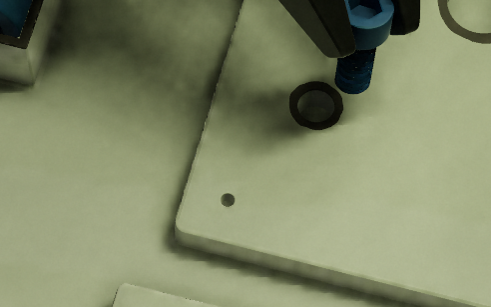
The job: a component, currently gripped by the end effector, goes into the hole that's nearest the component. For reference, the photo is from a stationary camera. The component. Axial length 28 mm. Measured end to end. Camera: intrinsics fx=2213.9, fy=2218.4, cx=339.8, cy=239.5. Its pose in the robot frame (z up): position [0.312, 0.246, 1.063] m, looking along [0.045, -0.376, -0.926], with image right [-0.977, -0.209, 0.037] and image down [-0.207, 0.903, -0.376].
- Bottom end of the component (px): (352, 81)
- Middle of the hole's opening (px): (316, 105)
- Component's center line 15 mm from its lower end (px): (359, 41)
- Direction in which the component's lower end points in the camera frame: [-0.10, 0.53, 0.84]
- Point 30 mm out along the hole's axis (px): (319, 47)
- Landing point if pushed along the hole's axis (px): (350, 104)

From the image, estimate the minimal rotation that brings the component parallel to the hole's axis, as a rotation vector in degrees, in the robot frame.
[-11, 1, 0]

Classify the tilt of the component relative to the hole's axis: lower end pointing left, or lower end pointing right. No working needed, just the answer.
Left

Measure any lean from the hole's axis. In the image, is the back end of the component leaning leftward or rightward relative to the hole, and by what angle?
Rightward, 3°

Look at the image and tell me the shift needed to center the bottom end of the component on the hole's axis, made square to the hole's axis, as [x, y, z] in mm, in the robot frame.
[7.8, 2.1, 0.0]

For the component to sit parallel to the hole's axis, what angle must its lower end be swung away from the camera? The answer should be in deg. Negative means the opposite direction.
+10

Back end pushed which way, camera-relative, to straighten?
Toward the camera.

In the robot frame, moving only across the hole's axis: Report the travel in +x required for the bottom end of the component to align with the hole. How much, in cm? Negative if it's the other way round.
+0.78

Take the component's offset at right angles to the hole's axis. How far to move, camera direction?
1.0 mm toward the camera.

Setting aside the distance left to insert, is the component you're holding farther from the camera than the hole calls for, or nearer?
Farther
